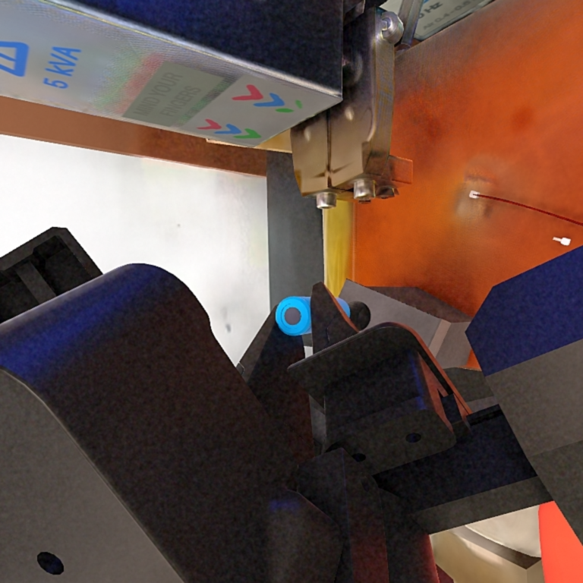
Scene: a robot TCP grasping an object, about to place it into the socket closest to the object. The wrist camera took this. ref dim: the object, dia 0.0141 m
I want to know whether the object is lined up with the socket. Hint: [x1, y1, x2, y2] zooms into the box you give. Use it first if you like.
[260, 250, 390, 380]
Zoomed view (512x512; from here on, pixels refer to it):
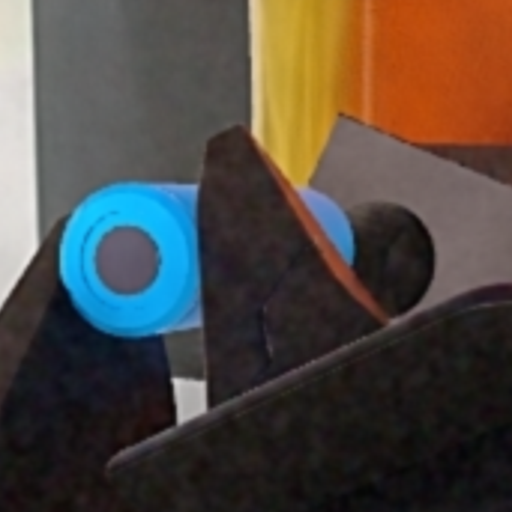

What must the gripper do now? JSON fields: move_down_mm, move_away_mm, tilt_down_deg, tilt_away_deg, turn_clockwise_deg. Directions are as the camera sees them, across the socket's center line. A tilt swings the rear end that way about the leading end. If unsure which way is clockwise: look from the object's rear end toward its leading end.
{"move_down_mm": -0.4, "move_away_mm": -0.7, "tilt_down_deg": -5, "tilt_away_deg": 4, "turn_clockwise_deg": 0}

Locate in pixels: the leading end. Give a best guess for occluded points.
[297, 247]

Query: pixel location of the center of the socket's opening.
[376, 260]

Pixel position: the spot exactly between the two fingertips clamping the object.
[173, 209]

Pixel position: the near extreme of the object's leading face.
[355, 259]

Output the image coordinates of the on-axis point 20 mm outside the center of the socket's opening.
[321, 248]

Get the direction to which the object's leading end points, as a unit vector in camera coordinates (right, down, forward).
[0.41, 0.02, 0.91]

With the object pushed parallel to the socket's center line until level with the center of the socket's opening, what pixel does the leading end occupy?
[371, 262]

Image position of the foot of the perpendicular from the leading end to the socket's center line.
[303, 244]

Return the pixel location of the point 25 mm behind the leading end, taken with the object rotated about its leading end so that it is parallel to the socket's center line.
[209, 228]
